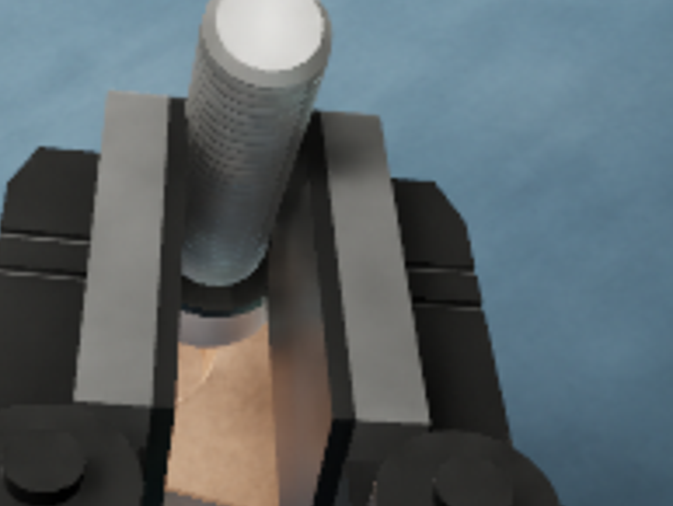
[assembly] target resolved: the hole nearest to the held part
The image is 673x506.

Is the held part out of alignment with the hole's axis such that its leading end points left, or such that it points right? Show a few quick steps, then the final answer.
Leading end at [205, 277]
30 mm back along its center line: [238, 144]
If it were straight, that would be at [258, 148]
The difference has a component of 20.3 px left
At about 12.0 px/mm, that's 20.3 / 12.0 = 1.7 mm
Its tail end leans asin(1.7 / 30) = 3° that way, so its leading end points right
=> Right

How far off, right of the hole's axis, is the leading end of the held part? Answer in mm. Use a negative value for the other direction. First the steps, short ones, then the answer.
Leading end at [205, 277], hole at [143, 337]
Gap along the axis ≈ 20.8 mm
Pushed straight in, it lands at [177, 343]
Its miss has a component of 34.1 px right
Scale that way ≈ 8.91 px/mm
Offset = 34.1 / 8.91 = 3.8 mm
=> 3.8
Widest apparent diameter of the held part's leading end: 158 px
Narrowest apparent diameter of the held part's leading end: 145 px
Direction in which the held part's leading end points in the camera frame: [-0.16, 0.38, 0.91]
